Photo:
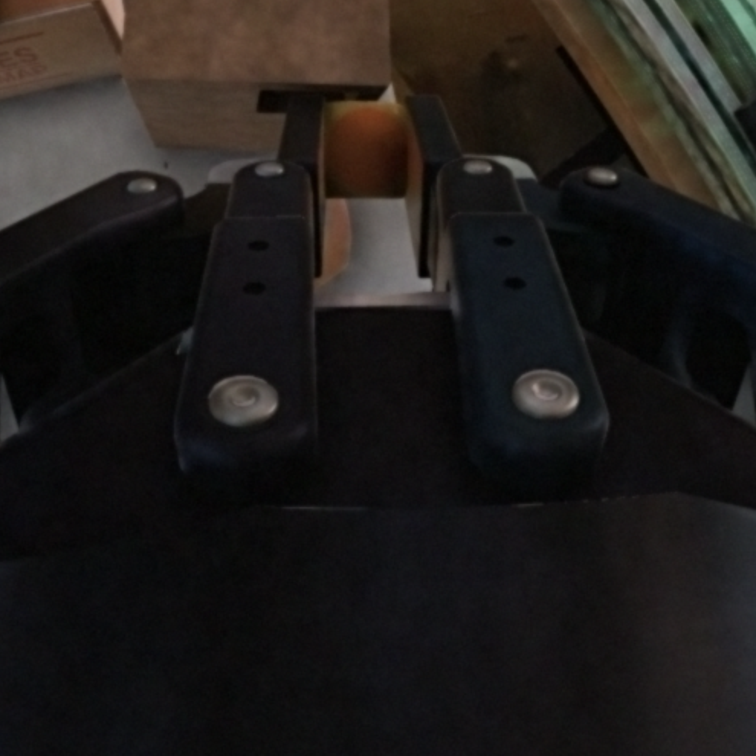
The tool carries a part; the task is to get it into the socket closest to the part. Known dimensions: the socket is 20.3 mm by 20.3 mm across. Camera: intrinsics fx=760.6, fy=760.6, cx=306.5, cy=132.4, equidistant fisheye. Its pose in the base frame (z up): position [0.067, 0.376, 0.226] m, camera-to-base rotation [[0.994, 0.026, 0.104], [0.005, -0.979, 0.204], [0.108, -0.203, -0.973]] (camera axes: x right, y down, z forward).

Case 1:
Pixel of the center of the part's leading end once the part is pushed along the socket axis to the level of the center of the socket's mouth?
[359, 98]
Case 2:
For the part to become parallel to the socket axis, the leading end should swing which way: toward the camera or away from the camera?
away
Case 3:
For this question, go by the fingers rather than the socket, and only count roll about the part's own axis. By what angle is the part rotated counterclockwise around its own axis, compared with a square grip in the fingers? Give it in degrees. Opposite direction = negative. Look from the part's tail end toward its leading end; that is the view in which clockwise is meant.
-10
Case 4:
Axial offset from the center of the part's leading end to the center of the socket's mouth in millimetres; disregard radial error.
2 mm
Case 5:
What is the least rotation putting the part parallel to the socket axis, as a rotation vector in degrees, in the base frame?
[-7, 0, 0]
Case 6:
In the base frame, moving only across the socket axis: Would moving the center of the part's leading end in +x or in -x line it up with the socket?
-x
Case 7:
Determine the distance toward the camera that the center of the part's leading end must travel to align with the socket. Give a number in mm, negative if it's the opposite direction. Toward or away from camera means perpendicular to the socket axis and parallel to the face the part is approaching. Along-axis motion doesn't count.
-4
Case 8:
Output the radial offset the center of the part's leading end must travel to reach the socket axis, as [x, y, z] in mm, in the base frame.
[-10.8, 0.0, -5.9]
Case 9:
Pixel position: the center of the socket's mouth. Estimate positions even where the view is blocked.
[305, 103]
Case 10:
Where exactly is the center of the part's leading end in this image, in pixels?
[359, 106]
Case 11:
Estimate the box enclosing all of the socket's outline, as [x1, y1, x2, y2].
[255, 89, 359, 115]
